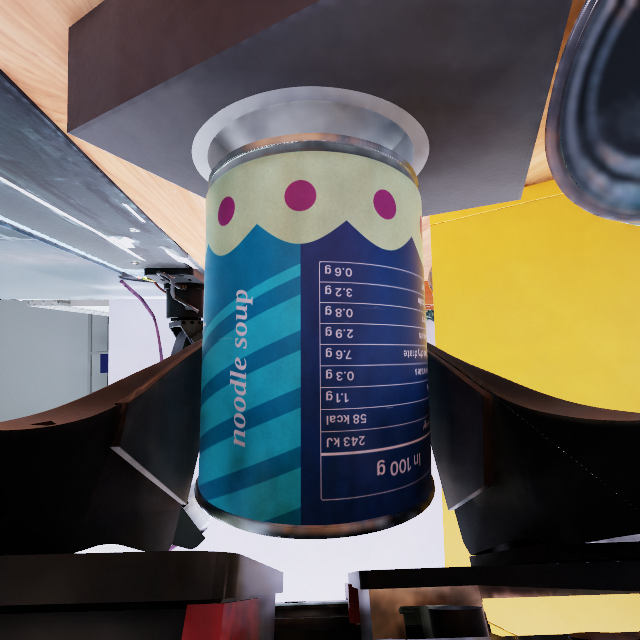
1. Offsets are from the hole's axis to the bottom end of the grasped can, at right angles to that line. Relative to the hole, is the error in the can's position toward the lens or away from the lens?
Toward the lens

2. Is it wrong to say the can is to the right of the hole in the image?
No

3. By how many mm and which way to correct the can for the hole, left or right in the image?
1 mm left

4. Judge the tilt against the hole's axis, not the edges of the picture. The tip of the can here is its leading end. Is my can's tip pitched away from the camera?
Yes.

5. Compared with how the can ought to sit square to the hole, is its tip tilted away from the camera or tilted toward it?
Away from the camera
